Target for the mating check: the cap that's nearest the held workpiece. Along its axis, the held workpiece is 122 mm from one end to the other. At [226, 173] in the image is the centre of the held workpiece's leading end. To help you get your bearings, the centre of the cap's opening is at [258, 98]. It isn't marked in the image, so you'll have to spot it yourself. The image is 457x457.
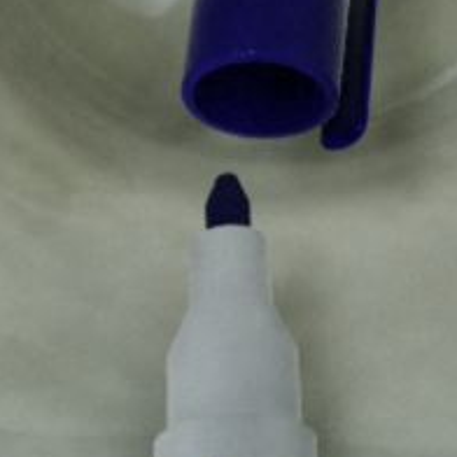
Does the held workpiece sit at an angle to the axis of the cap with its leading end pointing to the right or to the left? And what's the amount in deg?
7.7 deg left
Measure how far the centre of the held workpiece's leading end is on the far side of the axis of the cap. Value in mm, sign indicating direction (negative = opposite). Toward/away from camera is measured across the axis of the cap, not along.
0.4
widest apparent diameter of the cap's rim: 134 px
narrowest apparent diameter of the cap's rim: 72 px
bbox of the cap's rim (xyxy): [192, 61, 326, 133]
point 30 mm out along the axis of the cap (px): [225, 374]
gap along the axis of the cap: 8.4 mm
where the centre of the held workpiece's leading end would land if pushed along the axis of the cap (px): [235, 98]
